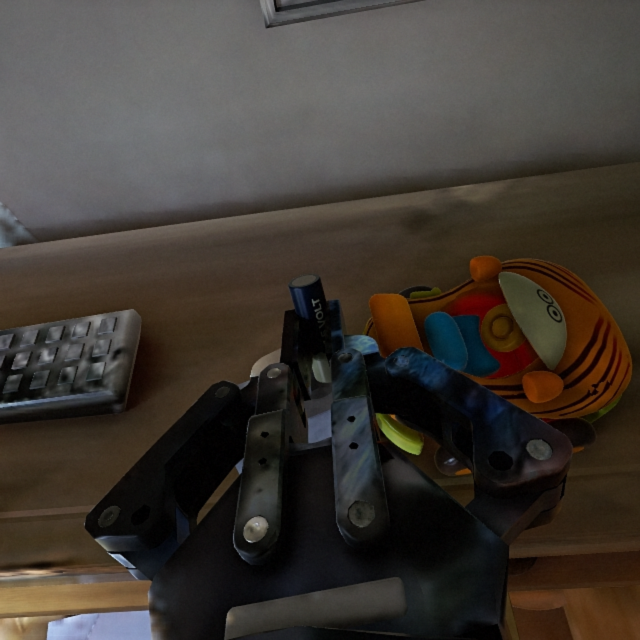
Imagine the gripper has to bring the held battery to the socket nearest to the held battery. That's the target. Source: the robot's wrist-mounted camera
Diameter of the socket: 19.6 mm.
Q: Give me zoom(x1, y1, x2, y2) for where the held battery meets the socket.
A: zoom(250, 280, 420, 450)
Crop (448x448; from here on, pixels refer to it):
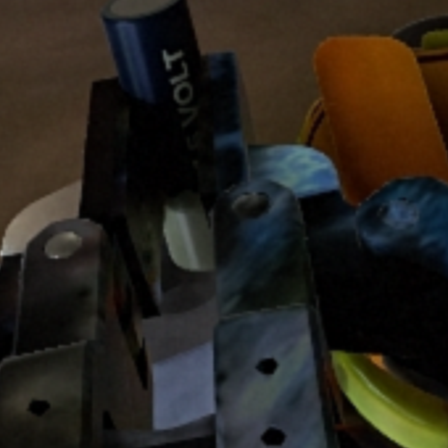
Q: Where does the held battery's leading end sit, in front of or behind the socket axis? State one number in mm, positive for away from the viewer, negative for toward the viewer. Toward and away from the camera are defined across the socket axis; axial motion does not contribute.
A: +0.4
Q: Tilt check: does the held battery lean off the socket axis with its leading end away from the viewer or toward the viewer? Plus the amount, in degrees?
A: 5° toward
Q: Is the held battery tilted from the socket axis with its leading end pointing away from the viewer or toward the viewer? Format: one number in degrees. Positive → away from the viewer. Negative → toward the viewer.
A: -5
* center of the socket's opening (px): (176, 275)
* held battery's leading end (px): (210, 253)
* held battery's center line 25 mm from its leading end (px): (178, 136)
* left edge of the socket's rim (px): (124, 290)
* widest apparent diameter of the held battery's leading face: 77 px
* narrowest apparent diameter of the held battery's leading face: 44 px
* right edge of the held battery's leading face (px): (247, 242)
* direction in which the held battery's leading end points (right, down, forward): [0.23, 0.86, 0.45]
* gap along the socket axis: 2.5 mm
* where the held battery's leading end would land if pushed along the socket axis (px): (213, 263)
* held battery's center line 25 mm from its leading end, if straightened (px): (180, 142)
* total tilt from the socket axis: 5°
